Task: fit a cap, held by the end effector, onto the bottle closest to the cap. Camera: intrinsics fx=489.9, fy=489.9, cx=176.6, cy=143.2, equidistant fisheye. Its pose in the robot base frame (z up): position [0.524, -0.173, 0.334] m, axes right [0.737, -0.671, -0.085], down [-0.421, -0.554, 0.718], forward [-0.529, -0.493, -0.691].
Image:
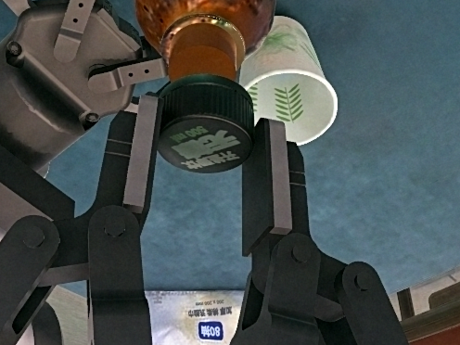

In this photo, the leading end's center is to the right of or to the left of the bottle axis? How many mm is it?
right, 2 mm
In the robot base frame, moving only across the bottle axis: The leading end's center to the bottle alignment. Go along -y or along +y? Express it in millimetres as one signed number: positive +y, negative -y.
-3
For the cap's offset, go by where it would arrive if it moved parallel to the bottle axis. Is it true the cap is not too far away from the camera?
Yes
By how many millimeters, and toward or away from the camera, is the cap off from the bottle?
6 mm toward the camera.
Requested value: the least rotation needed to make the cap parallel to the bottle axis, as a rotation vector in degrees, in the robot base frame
[-6, 4, 0]
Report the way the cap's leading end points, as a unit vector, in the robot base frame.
[0.08, 0.11, -0.99]
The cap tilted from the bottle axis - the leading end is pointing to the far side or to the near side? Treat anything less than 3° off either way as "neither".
near side
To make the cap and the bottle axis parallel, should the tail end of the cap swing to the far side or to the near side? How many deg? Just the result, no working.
near side, 8°
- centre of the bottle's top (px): (202, 73)
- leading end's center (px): (205, 107)
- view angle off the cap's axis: 49°
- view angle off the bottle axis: 38°
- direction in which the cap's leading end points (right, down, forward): [0.07, -0.80, 0.59]
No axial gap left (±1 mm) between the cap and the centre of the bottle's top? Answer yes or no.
no
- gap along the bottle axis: 24 mm
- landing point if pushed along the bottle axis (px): (208, 61)
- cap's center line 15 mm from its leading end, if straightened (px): (203, 140)
